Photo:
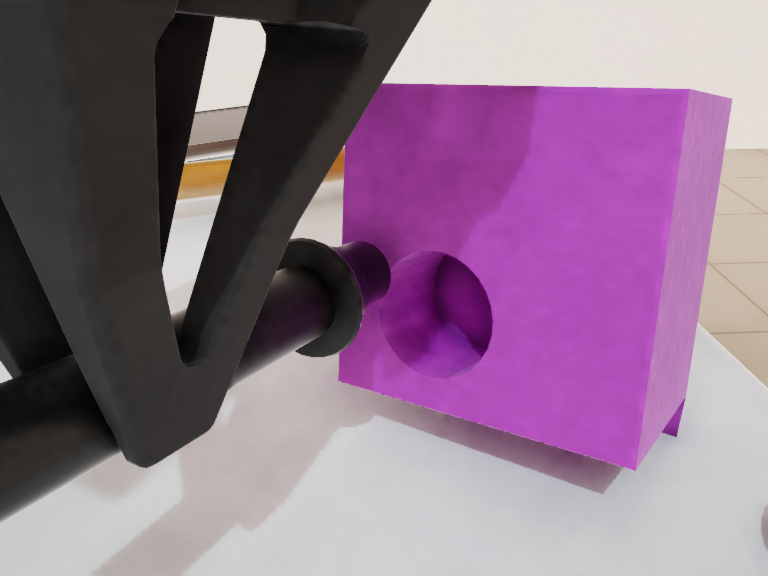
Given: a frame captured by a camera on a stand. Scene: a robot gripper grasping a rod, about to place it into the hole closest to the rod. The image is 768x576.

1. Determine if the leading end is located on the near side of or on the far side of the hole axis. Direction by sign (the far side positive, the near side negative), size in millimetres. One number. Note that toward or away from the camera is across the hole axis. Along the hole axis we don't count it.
6.4
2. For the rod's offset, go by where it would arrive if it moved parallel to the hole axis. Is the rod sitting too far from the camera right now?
Yes
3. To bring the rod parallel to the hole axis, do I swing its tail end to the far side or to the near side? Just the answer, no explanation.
Far side
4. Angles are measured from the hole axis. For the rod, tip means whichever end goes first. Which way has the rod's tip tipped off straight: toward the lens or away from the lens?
Away from the lens, by 3.4°.
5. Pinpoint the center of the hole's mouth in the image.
(432, 315)
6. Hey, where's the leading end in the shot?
(363, 271)
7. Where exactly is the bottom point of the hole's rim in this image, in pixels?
(454, 377)
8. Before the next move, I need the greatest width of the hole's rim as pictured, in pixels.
131 px
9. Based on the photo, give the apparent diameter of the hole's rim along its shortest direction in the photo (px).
109 px
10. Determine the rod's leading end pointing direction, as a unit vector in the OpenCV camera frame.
[0.47, -0.26, 0.84]
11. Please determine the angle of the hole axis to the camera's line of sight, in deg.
32.9°
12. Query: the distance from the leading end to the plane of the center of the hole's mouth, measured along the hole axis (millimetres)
11.6 mm
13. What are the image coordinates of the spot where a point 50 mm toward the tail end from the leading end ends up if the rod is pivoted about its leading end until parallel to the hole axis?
(197, 318)
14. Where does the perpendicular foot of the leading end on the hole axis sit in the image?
(406, 326)
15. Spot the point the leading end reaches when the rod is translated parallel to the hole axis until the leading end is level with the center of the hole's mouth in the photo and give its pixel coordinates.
(391, 264)
